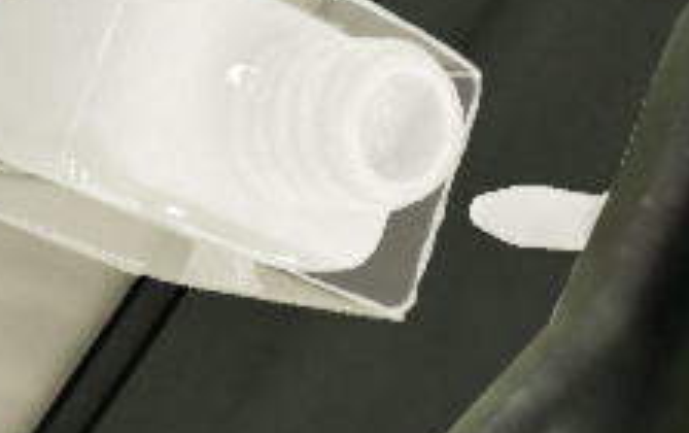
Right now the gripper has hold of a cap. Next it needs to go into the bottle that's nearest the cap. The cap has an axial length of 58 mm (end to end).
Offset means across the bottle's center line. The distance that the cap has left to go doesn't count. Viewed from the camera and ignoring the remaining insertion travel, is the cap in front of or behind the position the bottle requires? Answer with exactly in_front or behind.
in_front
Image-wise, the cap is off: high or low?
Low
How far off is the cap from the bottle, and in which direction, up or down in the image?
4.9 mm down
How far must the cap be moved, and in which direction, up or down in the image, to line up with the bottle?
4.9 mm up
